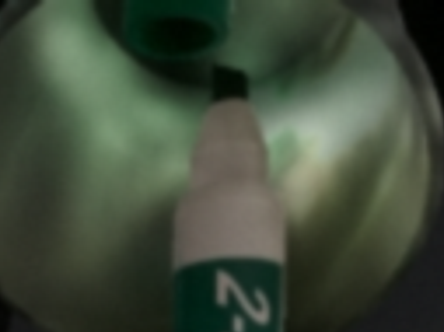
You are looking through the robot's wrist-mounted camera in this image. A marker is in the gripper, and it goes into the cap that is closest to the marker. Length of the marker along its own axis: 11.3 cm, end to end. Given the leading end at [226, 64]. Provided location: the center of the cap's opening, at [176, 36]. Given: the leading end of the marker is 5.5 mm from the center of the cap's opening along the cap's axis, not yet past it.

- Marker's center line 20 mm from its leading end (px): [224, 201]
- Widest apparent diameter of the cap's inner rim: 80 px
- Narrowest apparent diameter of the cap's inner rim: 38 px
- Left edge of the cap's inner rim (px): [135, 36]
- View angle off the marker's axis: 66°
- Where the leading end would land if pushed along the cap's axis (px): [228, 25]
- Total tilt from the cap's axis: 3°
